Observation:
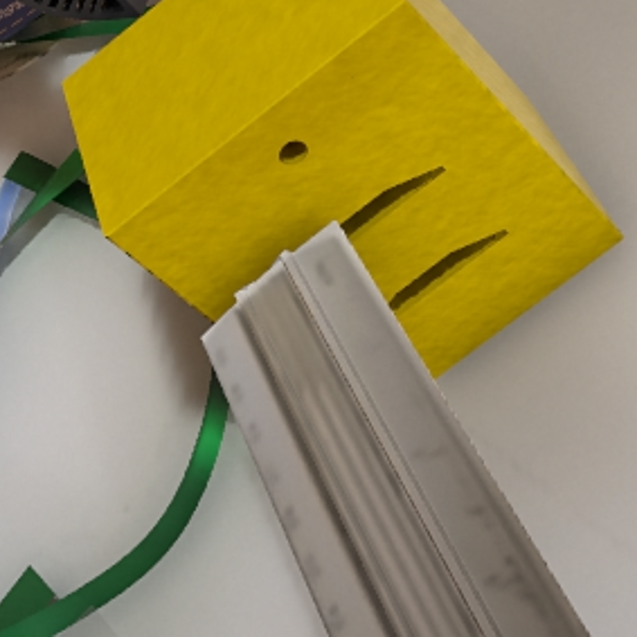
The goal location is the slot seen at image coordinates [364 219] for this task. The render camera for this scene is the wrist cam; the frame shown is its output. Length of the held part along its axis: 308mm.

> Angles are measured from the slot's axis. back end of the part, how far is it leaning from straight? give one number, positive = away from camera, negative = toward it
-5°
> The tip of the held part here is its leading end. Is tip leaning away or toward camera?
away
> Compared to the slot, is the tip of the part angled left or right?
Left.
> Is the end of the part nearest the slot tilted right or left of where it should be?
left
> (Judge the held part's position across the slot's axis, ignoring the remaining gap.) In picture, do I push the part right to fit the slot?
Yes
